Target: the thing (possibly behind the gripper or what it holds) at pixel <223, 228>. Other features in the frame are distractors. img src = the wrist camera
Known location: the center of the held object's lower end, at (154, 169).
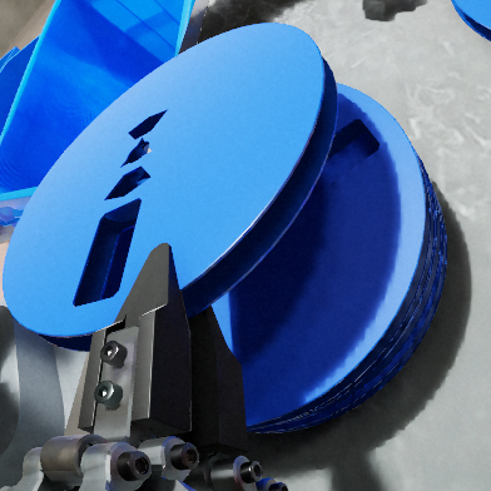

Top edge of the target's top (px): (335, 81)
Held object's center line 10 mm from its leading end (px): (140, 154)
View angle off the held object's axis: 64°
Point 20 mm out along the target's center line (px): (197, 207)
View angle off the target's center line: 45°
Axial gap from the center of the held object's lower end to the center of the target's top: 33.0 mm
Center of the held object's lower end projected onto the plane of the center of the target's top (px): (197, 204)
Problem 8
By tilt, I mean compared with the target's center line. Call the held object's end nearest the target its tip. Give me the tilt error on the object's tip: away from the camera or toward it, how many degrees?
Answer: Toward the camera, 7°
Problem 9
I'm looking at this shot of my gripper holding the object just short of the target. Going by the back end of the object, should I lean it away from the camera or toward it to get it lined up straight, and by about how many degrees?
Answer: Toward the camera, 7°
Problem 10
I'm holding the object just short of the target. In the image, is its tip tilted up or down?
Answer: Down
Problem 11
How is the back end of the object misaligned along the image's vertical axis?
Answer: Tilted up
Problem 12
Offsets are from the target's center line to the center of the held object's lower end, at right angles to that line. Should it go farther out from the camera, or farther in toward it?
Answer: Farther in toward the camera, 25.0 mm.
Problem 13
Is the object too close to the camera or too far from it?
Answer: Too far
